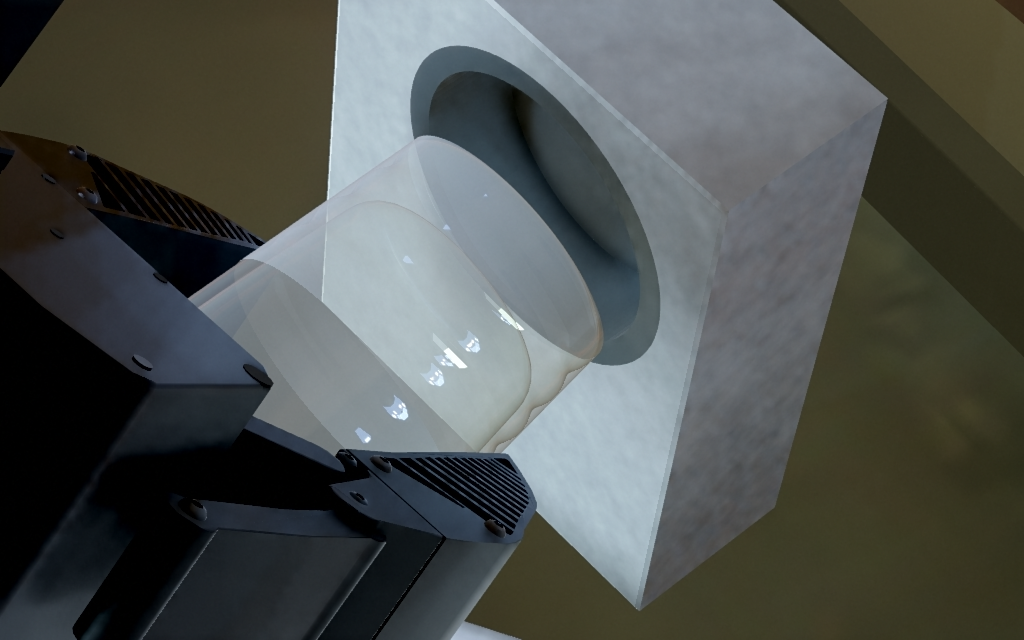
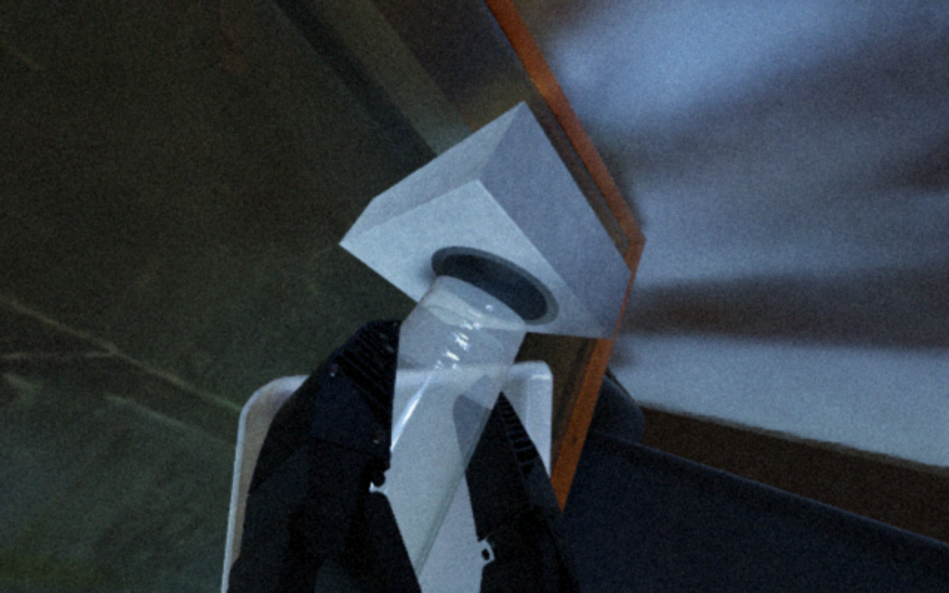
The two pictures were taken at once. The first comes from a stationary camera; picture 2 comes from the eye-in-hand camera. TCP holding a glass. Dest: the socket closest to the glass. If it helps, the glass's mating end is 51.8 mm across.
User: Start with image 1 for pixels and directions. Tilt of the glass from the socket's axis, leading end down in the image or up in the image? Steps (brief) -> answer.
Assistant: Leading end at (508, 244)
50 mm back along its center line: (295, 426)
If it were straight, that would be at (288, 395)
The difference has a component of 29.9 px down in the image
At about 5.95 px/mm, that's 29.9 / 5.95 = 5.0 mm
Its back end leans asin(5.0 / 50) = 6° that way, so its leading end points up in the image
Final answer: Up
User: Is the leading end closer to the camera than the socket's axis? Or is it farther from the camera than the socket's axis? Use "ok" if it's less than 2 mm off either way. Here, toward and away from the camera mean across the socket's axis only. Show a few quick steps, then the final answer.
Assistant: Image 1: leading end at (508, 244), socket at (531, 208)
Image 2: leading end at (482, 303), socket at (491, 290)
Let g be the gap along the axis, d the offset away from image 1's camera, and s the offset downward in image 1
s ≈ 3.0 mm
In image 1 it looks 6.9 mm out along the axis: 0.89 g + 0.46 d = 6.9
In image 2 it looks -1.6 mm across the axis (right is positive): -0.9 d + 0.44 s = -1.6
Solving: g = 6.1 mm, d = 3.2 mm
Final answer: Farther
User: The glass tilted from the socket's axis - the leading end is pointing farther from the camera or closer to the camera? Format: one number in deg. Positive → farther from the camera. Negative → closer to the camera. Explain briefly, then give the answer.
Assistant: If it were straight, the glass would be seen about 63° from end-on
It's seen about 71° from end-on
Its back end leans 71 - 63 = 8° farther from the camera, so its leading end points closer to the camera
Final answer: -8
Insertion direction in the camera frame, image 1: [0.74, -0.51, 0.44]
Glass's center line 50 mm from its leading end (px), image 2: (426, 398)
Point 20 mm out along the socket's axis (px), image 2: (474, 327)
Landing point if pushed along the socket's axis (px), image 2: (487, 292)
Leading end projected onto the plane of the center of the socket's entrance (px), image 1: (534, 227)
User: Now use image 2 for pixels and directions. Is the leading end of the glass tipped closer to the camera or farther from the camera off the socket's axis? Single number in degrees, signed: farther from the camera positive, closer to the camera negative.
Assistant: -9
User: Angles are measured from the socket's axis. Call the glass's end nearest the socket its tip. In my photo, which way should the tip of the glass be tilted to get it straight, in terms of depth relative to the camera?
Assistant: Away from the camera
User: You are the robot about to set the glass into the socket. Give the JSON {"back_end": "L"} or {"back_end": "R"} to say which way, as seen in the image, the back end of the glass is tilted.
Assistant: {"back_end": "L"}
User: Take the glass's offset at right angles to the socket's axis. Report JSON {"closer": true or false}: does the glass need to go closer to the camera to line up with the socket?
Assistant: {"closer": true}
